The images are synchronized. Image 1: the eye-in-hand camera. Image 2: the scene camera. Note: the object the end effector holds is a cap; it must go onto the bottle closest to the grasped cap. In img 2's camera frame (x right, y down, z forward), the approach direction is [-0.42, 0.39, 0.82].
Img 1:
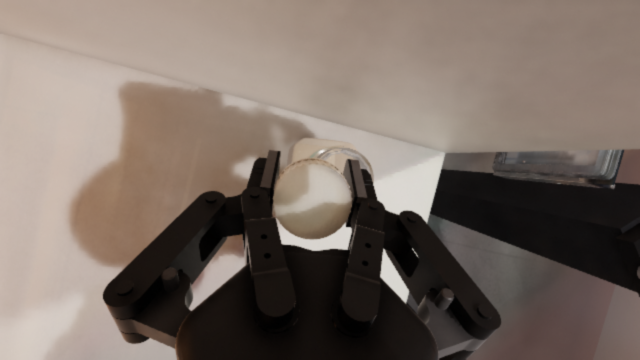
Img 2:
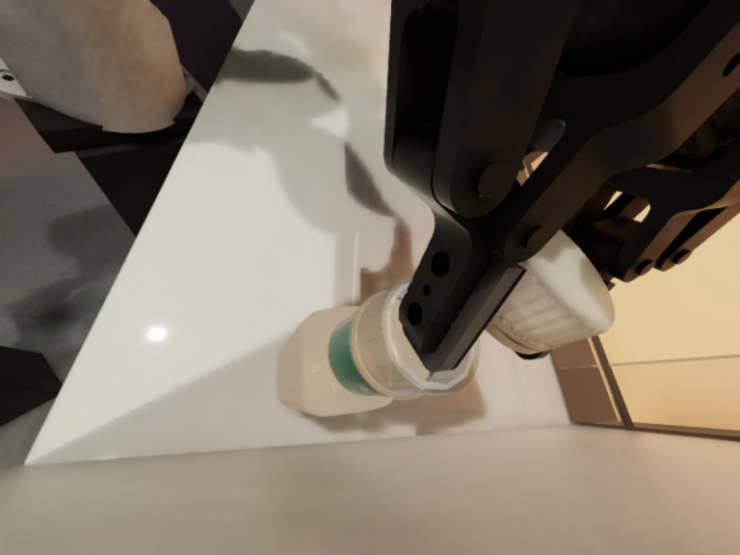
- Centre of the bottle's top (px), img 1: (343, 179)
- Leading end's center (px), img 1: (311, 194)
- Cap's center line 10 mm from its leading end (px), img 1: (312, 198)
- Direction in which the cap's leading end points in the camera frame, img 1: [-0.07, -0.18, 0.98]
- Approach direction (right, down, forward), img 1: [-0.13, -0.08, 0.99]
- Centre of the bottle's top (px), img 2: (433, 329)
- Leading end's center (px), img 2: (501, 291)
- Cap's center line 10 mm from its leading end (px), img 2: (530, 276)
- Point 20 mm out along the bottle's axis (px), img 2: (482, 313)
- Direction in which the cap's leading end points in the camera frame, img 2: [-0.44, 0.48, 0.76]
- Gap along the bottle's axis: 13.6 mm
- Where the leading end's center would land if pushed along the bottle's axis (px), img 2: (470, 303)
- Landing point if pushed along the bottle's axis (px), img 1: (308, 191)

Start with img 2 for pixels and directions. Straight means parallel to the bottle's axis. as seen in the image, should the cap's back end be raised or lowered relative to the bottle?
it should be lowered.

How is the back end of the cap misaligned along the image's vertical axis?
Tilted up

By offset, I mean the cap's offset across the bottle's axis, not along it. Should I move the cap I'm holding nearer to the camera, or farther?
I should move it nearer.

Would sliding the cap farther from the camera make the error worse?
Yes

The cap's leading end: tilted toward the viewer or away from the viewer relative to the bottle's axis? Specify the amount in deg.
4° toward

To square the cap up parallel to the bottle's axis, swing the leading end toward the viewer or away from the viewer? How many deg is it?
4° away

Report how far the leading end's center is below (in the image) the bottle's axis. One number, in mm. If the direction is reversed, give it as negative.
-4.1

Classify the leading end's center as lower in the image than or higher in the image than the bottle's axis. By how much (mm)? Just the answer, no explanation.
4.1 mm higher

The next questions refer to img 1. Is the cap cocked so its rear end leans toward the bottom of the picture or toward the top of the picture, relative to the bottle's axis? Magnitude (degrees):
6° down

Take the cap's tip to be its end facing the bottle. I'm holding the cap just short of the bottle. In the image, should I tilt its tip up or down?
Down

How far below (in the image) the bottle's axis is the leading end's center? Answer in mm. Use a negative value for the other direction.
7.1
